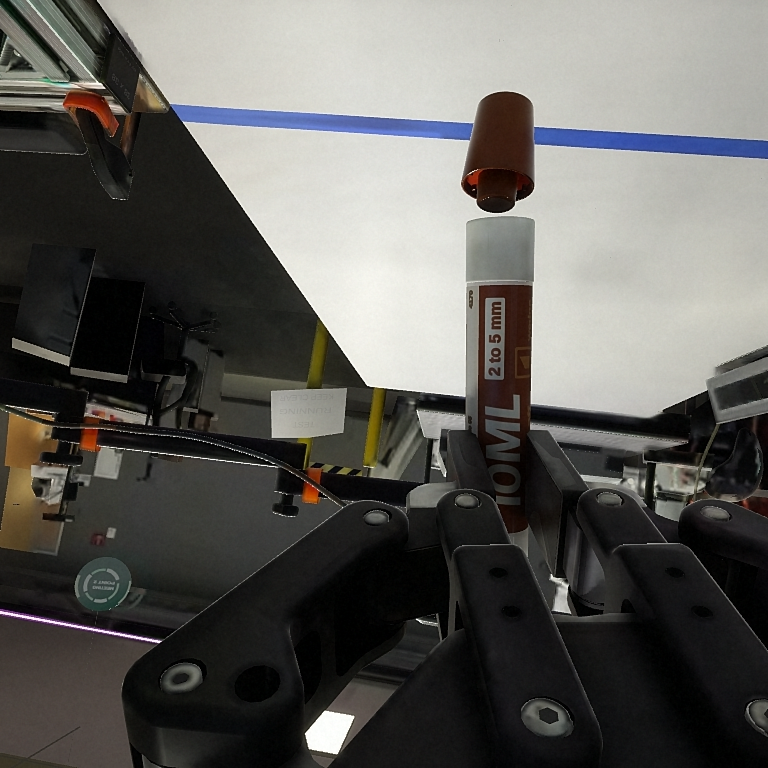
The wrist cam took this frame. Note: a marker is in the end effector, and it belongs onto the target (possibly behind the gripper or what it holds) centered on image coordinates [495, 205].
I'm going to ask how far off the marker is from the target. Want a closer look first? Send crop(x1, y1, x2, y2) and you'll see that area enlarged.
crop(400, 150, 590, 340)
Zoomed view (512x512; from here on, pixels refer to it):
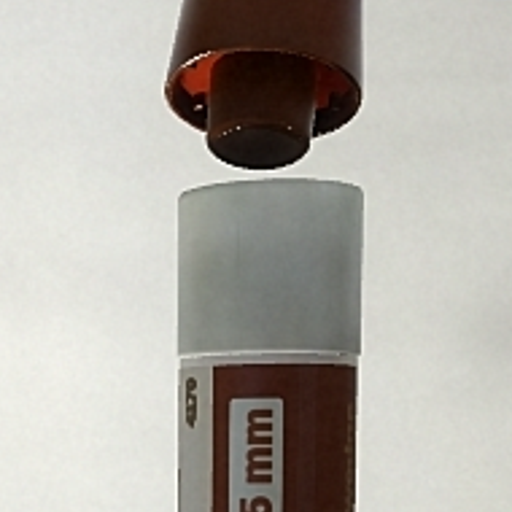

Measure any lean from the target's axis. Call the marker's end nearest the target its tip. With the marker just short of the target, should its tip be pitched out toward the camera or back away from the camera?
Back away from the camera

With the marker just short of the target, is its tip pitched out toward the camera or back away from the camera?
Out toward the camera

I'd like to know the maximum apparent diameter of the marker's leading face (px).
186

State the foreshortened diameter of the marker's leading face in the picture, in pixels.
28

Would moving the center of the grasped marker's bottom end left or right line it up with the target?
Left

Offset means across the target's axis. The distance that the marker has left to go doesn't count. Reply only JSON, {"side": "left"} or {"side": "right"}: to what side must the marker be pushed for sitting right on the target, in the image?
{"side": "left"}

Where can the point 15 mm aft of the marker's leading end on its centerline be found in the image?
[267, 348]

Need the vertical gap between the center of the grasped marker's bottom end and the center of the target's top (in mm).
3

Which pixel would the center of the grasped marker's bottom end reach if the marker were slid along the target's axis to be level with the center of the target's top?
[273, 162]

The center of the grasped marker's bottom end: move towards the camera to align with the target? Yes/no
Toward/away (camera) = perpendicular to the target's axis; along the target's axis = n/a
Yes

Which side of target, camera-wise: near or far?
Far.

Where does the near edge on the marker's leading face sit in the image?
[274, 177]

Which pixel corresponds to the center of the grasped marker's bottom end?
[269, 192]

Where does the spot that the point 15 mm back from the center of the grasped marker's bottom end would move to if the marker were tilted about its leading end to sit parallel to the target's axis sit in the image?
[255, 338]

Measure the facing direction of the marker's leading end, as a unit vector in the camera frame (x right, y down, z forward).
[0.00, -0.99, -0.10]

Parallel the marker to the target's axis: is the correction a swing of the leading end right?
Yes

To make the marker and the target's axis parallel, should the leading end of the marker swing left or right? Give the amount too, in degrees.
5° right

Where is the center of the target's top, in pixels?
[256, 150]
